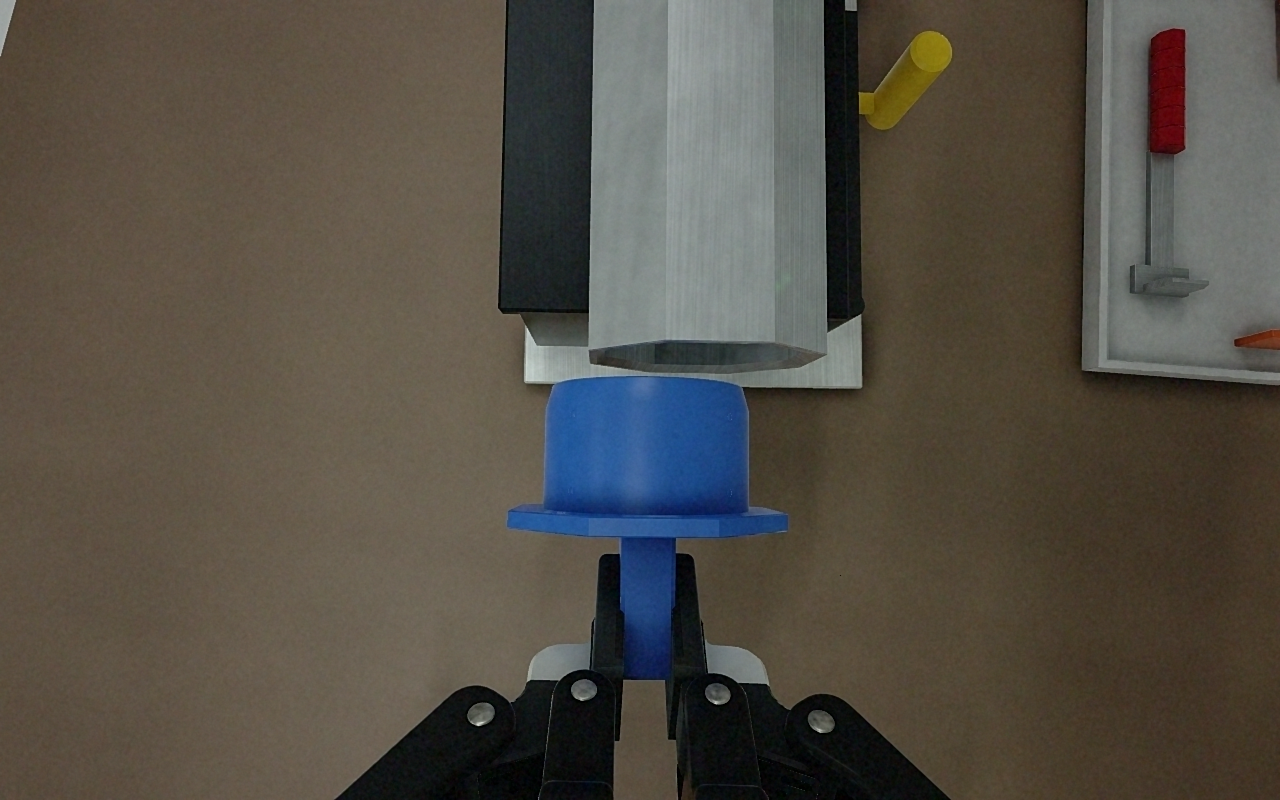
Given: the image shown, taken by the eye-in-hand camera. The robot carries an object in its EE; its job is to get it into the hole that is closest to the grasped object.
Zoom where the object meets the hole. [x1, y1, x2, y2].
[320, 170, 950, 800]
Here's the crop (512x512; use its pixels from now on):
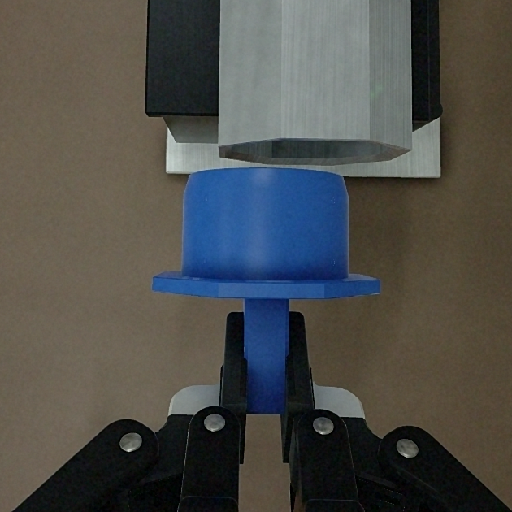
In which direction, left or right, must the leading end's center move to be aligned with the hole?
Right
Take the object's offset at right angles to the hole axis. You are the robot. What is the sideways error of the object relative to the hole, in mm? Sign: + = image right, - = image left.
-13.5 mm
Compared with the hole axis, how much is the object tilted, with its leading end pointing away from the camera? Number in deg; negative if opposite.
0.6
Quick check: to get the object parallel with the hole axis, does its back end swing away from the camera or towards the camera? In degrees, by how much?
Away, 0.6 degrees
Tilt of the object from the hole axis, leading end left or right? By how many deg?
Right, 0.2 degrees
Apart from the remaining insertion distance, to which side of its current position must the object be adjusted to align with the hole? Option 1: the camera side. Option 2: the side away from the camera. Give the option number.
2
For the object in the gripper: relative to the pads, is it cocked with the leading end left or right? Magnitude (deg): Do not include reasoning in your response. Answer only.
Left, 1.5 degrees
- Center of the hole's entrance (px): [310, 154]
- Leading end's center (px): [266, 176]
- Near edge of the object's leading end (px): [262, 167]
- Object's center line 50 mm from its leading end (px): [263, 348]
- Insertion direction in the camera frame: [0.01, -1.00, 0.08]
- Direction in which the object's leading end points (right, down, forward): [0.01, -1.00, 0.09]
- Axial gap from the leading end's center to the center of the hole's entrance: 8.4 mm
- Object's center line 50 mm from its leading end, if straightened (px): [264, 347]
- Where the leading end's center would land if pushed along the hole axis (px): [266, 148]
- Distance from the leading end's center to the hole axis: 17.6 mm
